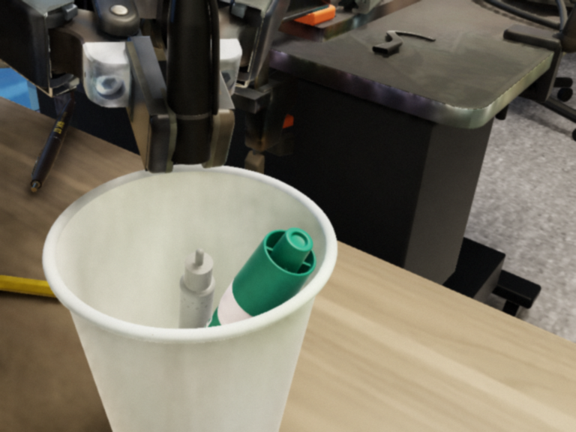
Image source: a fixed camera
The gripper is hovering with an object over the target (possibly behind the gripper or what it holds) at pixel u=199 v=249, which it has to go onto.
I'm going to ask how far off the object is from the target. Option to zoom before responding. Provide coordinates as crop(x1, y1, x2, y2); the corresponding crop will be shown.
crop(80, 40, 320, 280)
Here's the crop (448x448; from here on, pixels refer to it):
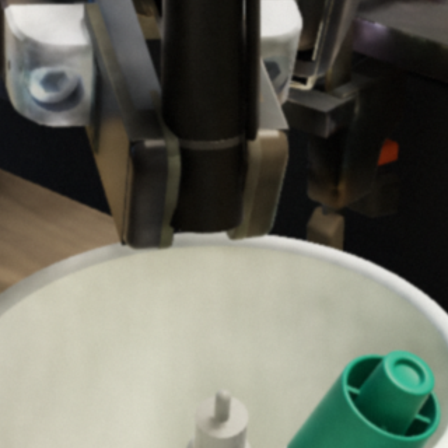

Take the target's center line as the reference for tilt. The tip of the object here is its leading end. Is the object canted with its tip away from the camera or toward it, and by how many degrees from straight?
Tip toward the camera, 5°

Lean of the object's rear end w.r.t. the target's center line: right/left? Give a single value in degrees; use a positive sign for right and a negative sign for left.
1

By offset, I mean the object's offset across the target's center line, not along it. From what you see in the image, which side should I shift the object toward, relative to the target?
The right

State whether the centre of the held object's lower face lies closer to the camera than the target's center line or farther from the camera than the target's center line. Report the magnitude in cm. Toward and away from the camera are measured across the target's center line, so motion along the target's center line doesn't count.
farther, 0.06 cm
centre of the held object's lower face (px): [203, 216]
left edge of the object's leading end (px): [162, 216]
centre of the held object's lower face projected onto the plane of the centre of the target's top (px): [207, 389]
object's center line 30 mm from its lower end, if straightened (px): [199, 24]
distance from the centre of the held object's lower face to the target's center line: 0.26 cm
